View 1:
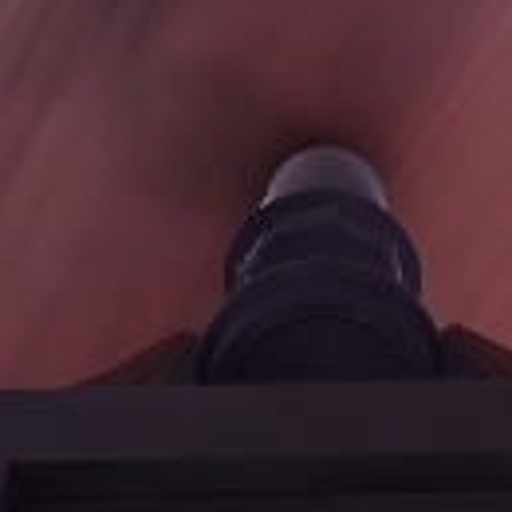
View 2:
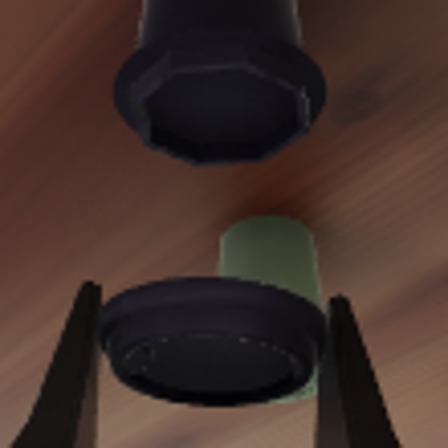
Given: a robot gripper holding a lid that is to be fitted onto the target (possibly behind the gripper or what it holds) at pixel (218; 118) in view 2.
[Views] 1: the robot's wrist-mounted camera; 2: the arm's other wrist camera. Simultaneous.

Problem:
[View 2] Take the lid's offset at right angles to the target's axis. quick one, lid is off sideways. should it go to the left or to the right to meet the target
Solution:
to the right
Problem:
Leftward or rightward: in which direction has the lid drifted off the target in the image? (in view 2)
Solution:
Leftward
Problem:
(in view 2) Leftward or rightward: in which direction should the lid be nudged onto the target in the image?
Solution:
Rightward
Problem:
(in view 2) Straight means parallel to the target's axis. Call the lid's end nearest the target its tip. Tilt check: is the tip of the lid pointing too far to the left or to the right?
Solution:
right
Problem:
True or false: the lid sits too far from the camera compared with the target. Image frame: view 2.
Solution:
True
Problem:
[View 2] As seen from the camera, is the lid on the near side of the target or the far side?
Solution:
far
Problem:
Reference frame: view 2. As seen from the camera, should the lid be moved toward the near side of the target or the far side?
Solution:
near
